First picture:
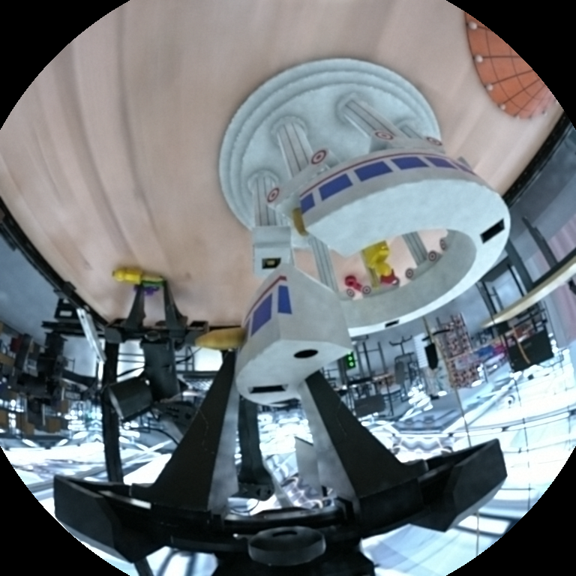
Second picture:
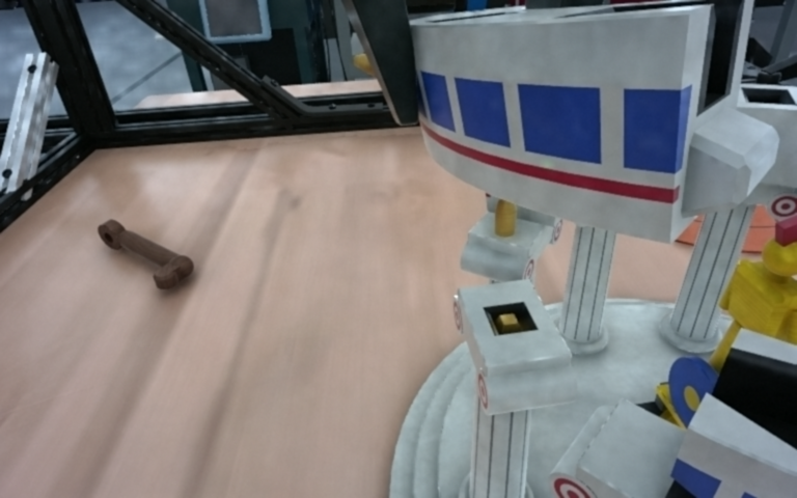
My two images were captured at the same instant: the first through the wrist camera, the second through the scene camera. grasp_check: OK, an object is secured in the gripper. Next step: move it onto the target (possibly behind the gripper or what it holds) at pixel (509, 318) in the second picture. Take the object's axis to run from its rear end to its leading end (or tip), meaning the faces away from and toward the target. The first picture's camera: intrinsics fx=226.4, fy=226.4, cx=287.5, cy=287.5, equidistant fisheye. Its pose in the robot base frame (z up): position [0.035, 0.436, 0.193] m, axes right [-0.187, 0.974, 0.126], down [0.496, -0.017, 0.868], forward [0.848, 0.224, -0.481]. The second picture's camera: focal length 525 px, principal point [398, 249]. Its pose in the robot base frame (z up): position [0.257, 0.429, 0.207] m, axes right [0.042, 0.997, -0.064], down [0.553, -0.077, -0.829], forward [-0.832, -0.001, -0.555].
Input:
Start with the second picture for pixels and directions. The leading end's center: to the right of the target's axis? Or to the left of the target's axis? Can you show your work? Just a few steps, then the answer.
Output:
Leading end at [517, 148], target at [509, 318]
Gap along the axis ≈ 48.6 mm
Pushed straight on, it lands at [506, 313]
Its miss has a component of 3.7 px to the left
Scale that way ≈ 3.74 px/mm
Offset = 3.7 / 3.74 = 1.0 mm
So: Left
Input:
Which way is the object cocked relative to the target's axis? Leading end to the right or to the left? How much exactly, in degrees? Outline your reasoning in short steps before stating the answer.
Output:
Leading end at [517, 148]
20 mm back along its center line: [516, 54]
If it were straight, that would be at [523, 56]
The difference has a component of 7.3 px to the left
At about 4.99 px/mm, that's 7.3 / 4.99 = 1.5 mm
Its rear end leans asin(1.5 / 20) = 4° that way, so its leading end points to the right
So: Right, 4 deg
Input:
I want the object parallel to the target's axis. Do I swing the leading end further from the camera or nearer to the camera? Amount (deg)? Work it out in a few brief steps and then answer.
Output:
If it were straight, the object would be seen about 67° from end-on
It's seen about 75° from end-on
Its rear end leans 75 - 67 = 8° further from the camera, so its leading end points nearer to the camera
So: Further, 8 deg
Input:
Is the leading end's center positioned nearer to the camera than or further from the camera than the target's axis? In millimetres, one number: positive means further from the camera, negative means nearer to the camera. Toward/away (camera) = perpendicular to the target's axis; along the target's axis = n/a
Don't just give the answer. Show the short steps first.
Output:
The second picture: leading end at [517, 148], target at [509, 318]
The first picture: leading end at [279, 337], target at [271, 263]
Let g be the gap along the axis, d the offset away from the second picture's camera, and s the offset to the right in the second picture
s ≈ -1.0 mm
In the second picture it looks 37.7 mm out along the axis: 0.75 g + 0.66 d = 37.7
In the first picture it looks 38.5 mm out along the axis: 0.82 g - 0.52 d + 0.25 s = 38.5
Solving: g = 48.5 mm, d = 2.0 mm
So: 2.0
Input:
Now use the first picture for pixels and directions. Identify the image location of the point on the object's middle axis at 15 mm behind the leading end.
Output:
[282, 363]
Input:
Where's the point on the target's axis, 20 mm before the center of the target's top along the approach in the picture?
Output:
[274, 291]
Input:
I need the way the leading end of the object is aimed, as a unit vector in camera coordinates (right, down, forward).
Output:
[-0.12, -0.78, 0.62]
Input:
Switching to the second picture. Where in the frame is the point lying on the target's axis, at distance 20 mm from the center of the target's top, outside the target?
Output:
[514, 257]
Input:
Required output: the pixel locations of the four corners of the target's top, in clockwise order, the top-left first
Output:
[455, 287], [529, 277], [575, 354], [485, 367]
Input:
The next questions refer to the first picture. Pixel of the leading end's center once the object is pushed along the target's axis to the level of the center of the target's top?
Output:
[270, 261]
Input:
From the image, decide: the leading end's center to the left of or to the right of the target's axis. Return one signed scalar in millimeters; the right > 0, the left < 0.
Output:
-0.2
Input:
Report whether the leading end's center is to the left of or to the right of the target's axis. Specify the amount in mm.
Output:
Left, 0.2 mm
